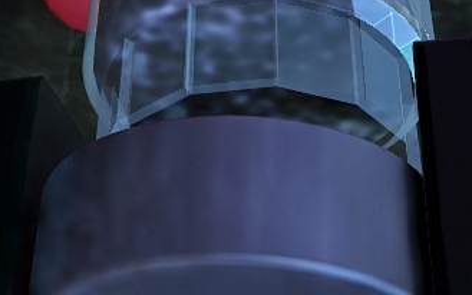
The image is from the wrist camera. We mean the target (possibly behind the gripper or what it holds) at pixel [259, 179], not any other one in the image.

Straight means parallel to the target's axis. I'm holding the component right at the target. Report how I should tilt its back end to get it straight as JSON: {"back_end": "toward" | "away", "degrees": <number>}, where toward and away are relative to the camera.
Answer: {"back_end": "toward", "degrees": 5}
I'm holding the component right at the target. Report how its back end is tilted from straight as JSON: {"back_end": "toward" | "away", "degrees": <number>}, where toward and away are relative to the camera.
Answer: {"back_end": "away", "degrees": 5}
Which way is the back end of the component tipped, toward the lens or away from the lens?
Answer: Away from the lens
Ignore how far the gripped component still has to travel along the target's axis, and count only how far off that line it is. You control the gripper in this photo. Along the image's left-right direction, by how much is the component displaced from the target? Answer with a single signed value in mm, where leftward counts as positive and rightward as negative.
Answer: +2.3 mm
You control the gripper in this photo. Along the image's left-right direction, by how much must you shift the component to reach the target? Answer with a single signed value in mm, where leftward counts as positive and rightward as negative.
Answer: -2.3 mm
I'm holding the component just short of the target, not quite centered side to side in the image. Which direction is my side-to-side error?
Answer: Leftward.
